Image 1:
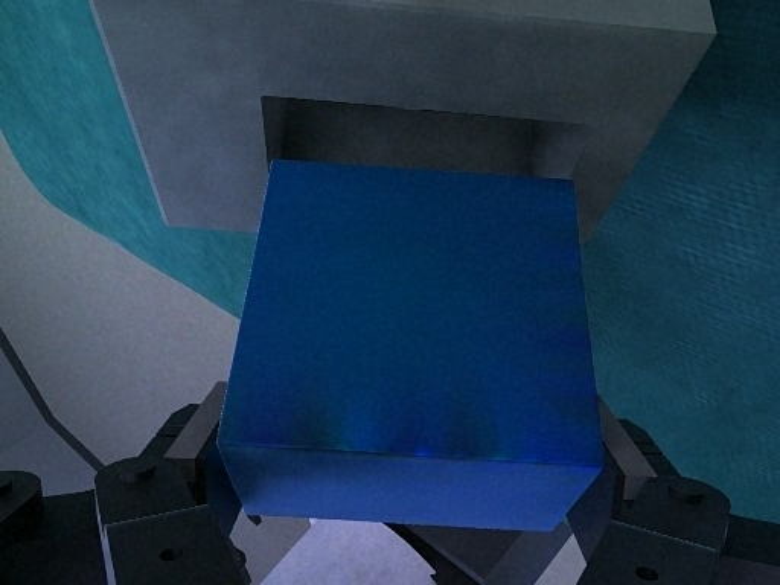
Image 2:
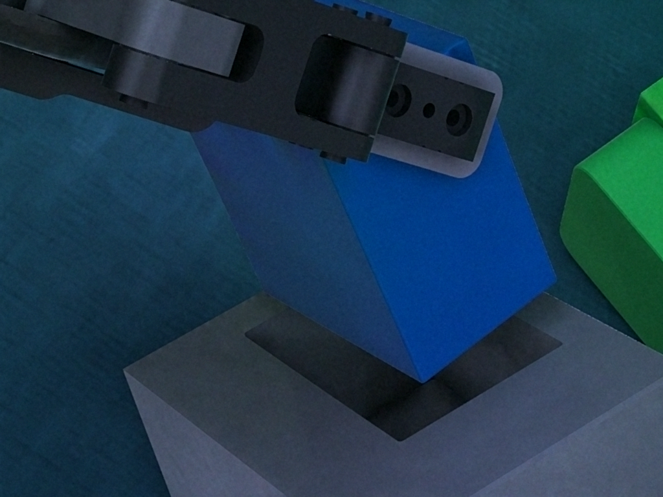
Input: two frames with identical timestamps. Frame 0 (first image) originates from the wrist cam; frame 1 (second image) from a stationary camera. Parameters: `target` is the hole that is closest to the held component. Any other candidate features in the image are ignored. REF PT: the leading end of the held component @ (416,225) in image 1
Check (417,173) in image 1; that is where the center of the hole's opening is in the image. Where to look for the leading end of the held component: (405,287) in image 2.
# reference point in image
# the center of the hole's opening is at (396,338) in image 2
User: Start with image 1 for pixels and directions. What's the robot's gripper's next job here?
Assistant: Tilt the held component's rear end 6° farther from the camera, pivoting on its leading end. Turn it 2° clockwise, as seen from its rear end. Shift the held component 6.1 mm closer to the camera. Then push it straight in.
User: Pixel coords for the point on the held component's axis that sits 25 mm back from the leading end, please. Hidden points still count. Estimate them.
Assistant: (414,318)
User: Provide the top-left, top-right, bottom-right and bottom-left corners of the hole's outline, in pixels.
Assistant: (260,95), (596,124), (540,234), (272,213)
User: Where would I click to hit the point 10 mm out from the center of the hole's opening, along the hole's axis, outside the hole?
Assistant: (416,210)
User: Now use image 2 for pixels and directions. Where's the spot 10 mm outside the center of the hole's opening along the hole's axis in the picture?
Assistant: (384,301)
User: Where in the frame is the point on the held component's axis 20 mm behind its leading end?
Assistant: (374,215)
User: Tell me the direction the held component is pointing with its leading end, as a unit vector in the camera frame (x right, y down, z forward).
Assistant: [0.35, 0.78, 0.52]
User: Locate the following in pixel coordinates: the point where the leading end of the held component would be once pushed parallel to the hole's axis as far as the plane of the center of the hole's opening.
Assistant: (416,324)
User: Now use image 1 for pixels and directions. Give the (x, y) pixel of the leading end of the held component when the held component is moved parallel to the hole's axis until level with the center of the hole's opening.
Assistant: (417,189)
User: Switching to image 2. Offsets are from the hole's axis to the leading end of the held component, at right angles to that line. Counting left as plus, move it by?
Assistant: 5.2 mm
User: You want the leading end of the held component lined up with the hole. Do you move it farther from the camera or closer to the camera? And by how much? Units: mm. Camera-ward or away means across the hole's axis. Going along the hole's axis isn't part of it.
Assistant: 3.2 mm closer
